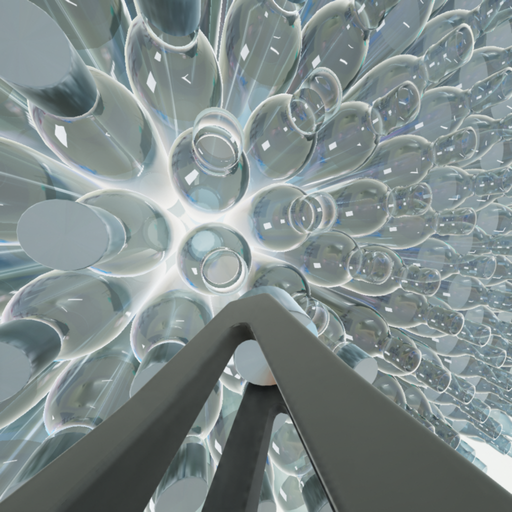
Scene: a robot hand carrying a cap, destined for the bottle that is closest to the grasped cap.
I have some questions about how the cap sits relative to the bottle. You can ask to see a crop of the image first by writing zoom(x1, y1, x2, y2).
zoom(170, 210, 340, 380)
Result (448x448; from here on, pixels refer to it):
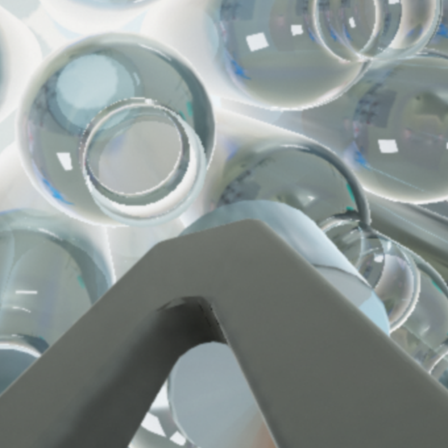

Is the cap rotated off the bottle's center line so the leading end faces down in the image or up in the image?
up

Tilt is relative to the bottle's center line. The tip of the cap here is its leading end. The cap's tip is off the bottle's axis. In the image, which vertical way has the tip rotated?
Up

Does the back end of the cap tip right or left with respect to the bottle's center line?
left

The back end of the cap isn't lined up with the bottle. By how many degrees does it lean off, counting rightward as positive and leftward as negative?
-3.7°

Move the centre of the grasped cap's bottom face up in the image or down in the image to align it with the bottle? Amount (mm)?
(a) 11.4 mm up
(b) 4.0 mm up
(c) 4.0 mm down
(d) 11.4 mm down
a
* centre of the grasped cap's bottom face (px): [245, 284]
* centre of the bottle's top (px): [148, 169]
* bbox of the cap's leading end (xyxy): [152, 199, 330, 361]
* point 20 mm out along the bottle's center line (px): [168, 197]
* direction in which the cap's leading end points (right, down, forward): [-0.25, -0.28, 0.93]
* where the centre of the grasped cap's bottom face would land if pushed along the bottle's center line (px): [195, 218]
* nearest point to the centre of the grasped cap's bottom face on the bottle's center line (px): [182, 218]
